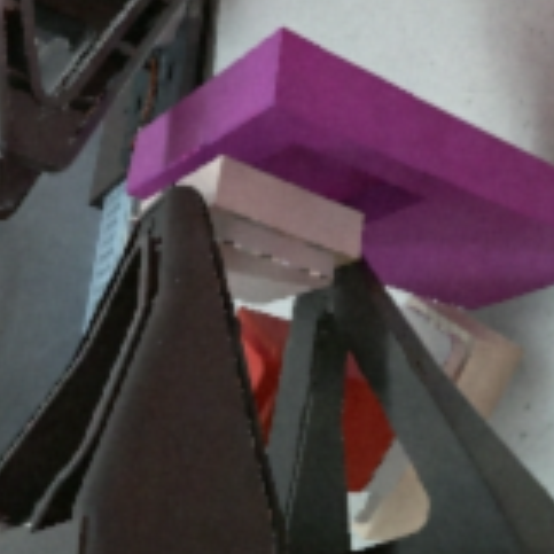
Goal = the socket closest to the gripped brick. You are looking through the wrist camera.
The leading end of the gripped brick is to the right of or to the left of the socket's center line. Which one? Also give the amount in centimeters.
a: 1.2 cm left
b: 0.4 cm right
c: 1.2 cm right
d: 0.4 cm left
a
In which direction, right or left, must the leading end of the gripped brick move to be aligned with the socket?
Right
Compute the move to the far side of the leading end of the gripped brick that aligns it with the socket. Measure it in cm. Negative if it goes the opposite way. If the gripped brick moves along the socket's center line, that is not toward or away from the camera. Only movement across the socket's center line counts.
0.2
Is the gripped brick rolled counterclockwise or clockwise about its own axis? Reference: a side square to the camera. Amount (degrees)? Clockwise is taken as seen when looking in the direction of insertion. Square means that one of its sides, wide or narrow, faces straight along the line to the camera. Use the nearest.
29.6° clockwise
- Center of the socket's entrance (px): (310, 198)
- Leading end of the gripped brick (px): (249, 209)
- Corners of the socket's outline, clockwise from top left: (197, 194), (295, 141), (428, 198), (322, 241)
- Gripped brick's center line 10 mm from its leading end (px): (241, 255)
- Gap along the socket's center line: 0.5 cm
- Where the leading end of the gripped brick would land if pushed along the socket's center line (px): (251, 187)
